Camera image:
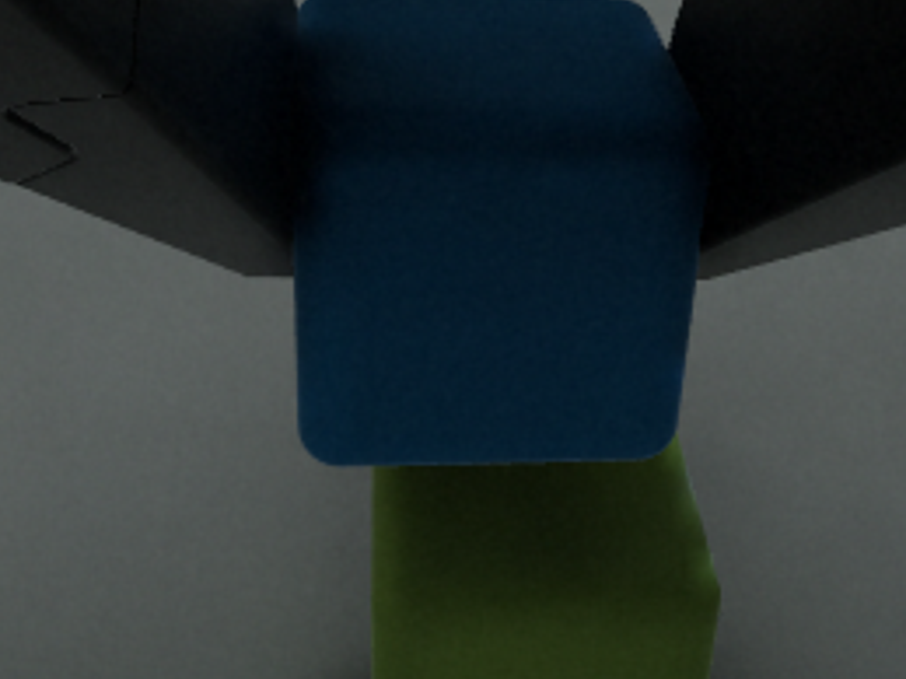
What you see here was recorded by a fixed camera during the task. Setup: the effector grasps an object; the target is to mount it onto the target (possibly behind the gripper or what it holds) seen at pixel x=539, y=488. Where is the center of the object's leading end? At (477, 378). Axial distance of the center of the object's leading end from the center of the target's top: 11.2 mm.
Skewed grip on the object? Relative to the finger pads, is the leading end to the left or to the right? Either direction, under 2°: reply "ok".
ok
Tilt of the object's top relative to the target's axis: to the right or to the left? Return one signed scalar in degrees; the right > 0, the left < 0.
+1
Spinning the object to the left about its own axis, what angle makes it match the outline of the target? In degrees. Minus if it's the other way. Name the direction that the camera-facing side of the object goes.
+2
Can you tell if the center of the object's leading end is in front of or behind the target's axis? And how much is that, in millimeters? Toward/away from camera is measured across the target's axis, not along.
2 mm in front
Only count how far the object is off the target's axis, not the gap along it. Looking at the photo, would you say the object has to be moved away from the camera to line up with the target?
Yes
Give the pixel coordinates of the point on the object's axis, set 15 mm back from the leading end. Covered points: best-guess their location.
(485, 200)
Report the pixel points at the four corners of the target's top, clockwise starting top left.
(379, 404), (670, 402), (721, 584), (380, 592)
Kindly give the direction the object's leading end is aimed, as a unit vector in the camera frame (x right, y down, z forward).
[-0.09, 0.84, 0.53]
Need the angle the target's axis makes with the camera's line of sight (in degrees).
54
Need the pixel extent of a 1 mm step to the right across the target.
12.4
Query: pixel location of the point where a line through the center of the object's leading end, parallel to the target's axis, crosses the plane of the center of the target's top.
(473, 497)
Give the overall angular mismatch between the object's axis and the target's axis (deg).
1
